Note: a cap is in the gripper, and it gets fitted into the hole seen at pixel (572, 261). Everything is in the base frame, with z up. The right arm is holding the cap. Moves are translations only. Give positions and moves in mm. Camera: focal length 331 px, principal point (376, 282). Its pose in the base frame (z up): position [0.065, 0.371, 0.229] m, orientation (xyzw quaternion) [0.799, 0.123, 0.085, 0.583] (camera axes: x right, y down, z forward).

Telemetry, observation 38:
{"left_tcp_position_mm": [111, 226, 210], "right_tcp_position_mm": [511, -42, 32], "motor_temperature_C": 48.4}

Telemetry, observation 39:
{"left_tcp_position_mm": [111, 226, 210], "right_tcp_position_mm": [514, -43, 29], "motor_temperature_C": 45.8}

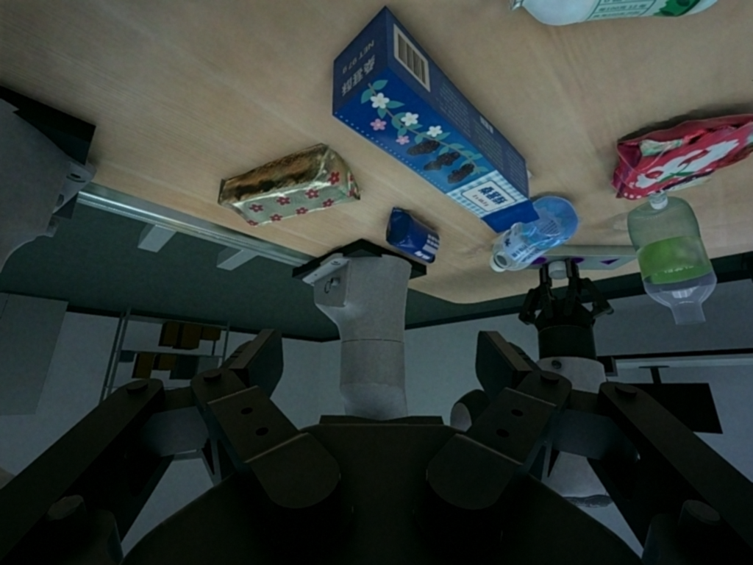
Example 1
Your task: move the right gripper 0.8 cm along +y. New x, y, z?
[514, -35, 29]

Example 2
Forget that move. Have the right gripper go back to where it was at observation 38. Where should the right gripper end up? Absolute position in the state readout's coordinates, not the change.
[511, -42, 32]
